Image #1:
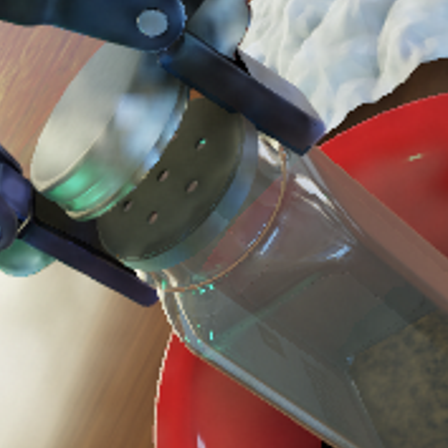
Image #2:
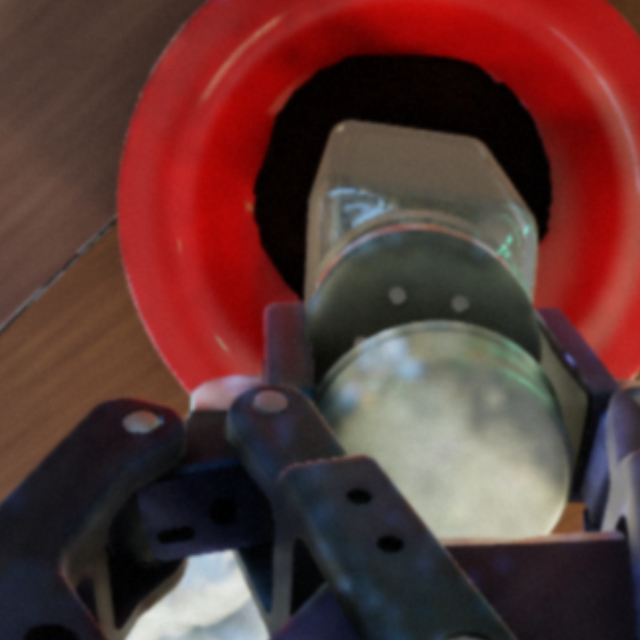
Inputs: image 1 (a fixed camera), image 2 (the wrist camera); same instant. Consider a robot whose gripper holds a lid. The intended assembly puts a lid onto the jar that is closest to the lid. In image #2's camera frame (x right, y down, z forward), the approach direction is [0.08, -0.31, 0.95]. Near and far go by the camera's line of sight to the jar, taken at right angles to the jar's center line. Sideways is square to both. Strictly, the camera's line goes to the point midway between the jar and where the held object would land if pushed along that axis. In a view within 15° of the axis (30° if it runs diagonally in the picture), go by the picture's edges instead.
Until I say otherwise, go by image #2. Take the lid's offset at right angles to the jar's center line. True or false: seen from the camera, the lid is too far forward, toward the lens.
False

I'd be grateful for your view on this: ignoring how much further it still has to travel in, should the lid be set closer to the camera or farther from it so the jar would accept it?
closer

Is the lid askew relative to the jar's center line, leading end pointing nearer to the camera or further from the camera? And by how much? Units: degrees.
Nearer, 7 degrees

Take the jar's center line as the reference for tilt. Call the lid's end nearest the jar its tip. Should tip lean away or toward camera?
away

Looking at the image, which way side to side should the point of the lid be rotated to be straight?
Right
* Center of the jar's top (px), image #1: (162, 174)
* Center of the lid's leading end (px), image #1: (125, 136)
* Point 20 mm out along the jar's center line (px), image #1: (90, 124)
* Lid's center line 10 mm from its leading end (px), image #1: (89, 113)
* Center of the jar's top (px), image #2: (423, 354)
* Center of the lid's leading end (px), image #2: (436, 444)
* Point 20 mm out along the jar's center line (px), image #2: (433, 403)
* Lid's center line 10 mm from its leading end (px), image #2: (446, 478)
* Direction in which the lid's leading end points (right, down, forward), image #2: [-0.01, -0.41, 0.91]
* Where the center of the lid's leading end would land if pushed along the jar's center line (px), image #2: (433, 432)
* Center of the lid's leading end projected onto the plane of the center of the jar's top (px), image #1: (141, 147)

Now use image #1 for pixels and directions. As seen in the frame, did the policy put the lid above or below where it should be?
Above

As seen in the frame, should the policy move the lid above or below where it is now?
Below

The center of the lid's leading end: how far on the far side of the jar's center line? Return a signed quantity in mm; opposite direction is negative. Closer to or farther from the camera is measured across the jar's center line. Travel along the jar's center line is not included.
14.7
